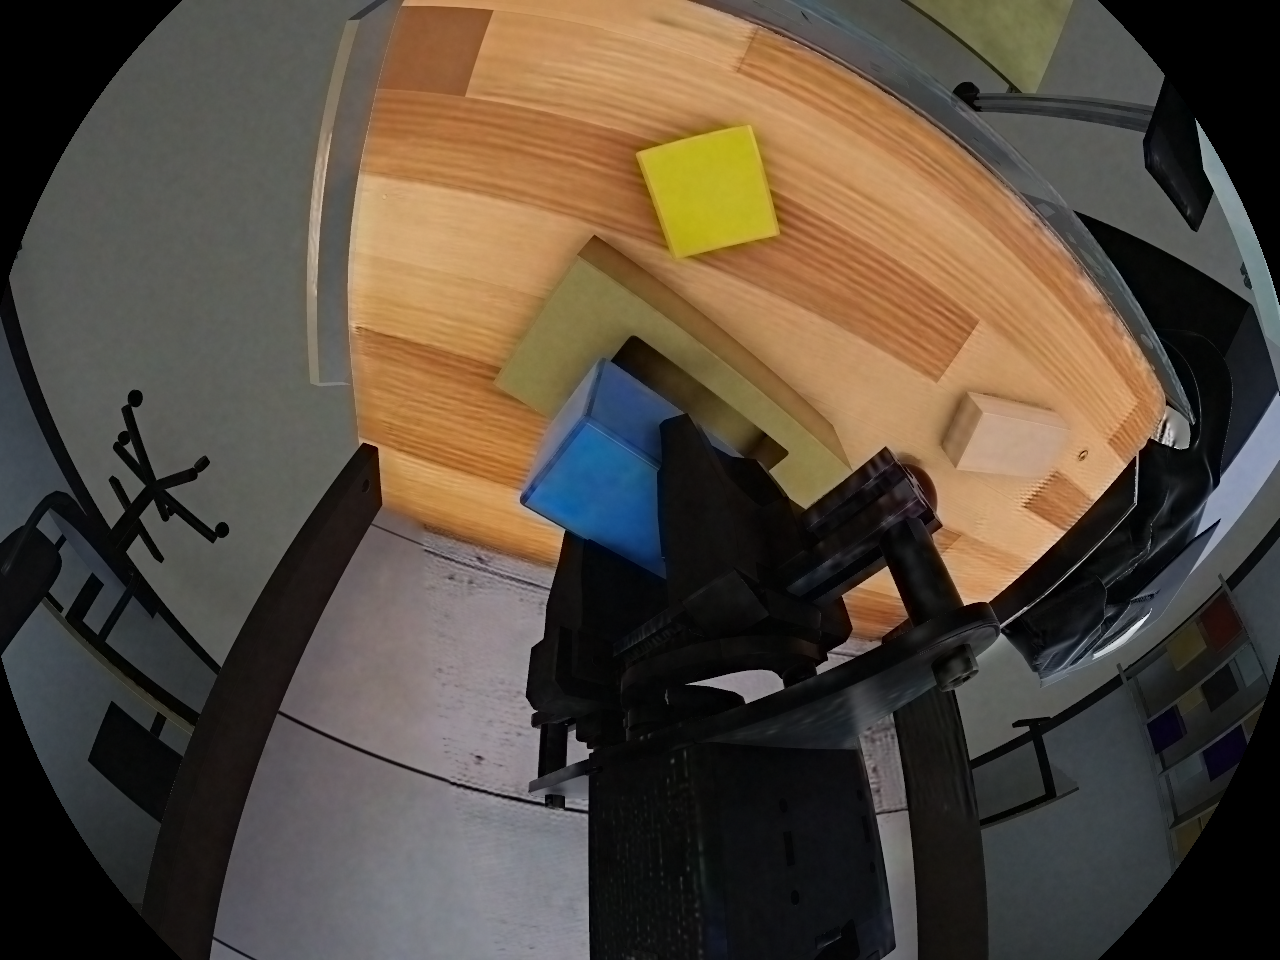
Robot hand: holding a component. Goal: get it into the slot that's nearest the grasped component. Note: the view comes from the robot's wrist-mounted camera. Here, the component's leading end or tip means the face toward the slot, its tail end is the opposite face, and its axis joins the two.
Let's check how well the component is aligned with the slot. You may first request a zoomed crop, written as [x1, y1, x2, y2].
[440, 220, 930, 710]
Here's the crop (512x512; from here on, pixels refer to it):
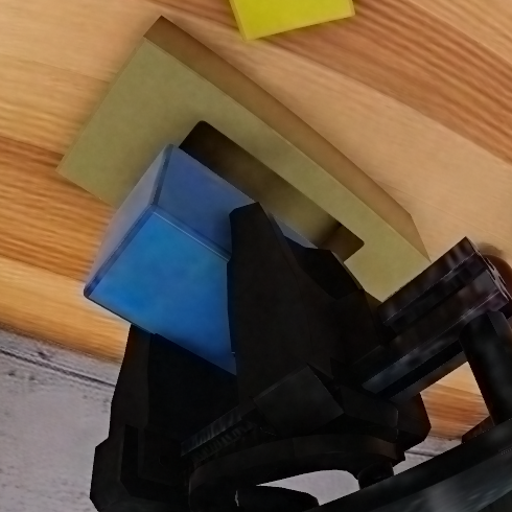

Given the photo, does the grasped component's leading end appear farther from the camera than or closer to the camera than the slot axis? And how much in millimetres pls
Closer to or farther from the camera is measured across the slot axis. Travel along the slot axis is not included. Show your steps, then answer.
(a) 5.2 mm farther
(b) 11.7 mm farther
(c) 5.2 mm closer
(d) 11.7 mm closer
Leading end at (235, 247), slot at (256, 220)
Gap along the axis ≈ 19.8 mm
Pushed straight in, it lands at (236, 205)
Its miss has a component of 14.7 px closer to the camera
Scale that way ≈ 2.84 px/mm
Offset = 14.7 / 2.84 = 5.2 mm
So: c

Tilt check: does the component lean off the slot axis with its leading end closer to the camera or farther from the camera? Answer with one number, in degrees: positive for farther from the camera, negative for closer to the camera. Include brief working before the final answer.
If it were straight, the component would be seen about 38° from end-on
It's seen about 36° from end-on
Its tail end leans 38 - 36 = 2° closer to the camera, so its leading end points farther from the camera
So: 2
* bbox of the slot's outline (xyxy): [137, 118, 366, 299]
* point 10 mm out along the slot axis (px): (257, 240)
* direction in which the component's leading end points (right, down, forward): [0.06, -0.63, 0.77]
